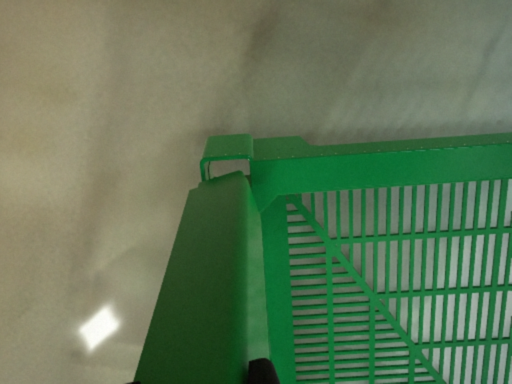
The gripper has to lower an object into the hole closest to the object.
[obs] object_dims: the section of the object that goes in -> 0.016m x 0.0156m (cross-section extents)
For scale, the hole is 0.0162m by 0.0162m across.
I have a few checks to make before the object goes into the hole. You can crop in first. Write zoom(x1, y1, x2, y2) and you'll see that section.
zoom(130, 100, 310, 280)
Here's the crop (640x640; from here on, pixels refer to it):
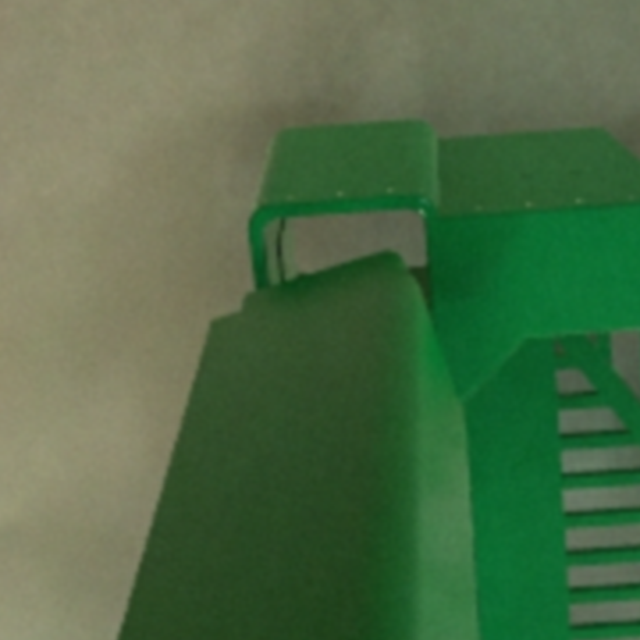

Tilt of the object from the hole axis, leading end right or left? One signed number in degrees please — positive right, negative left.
0

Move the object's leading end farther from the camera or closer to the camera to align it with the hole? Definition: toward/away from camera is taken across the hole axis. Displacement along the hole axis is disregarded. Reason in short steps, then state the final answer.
Leading end at (347, 341), hole at (349, 289)
Gap along the axis ≈ 7.2 mm
Pushed straight in, it lands at (350, 313)
Its miss has a component of 23.8 px farther from the camera
Scale that way ≈ 9.22 px/mm
Offset = 23.8 / 9.22 = 2.6 mm
Answer: closer

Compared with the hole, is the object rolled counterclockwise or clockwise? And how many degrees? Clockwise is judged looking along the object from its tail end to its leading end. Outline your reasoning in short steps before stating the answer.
Across its leading end, its midline runs from (272, 364) to (423, 318)
Matched to the hole, that would run from (268, 347) to (427, 335)
So it's rolled about 14° counterclockwise
Answer: counterclockwise, 14 degrees

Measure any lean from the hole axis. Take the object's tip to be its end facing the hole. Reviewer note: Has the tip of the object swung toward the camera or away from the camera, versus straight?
The tip has swung 4° away from the camera.

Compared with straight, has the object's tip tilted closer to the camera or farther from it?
Farther from the camera.

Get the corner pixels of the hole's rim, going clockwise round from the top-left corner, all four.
(260, 219), (423, 208), (436, 357), (277, 368)

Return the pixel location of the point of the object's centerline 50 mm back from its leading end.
(326, 565)

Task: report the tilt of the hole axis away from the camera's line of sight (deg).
22 degrees

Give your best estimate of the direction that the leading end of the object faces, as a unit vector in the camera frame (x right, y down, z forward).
[-0.01, -0.33, 0.95]
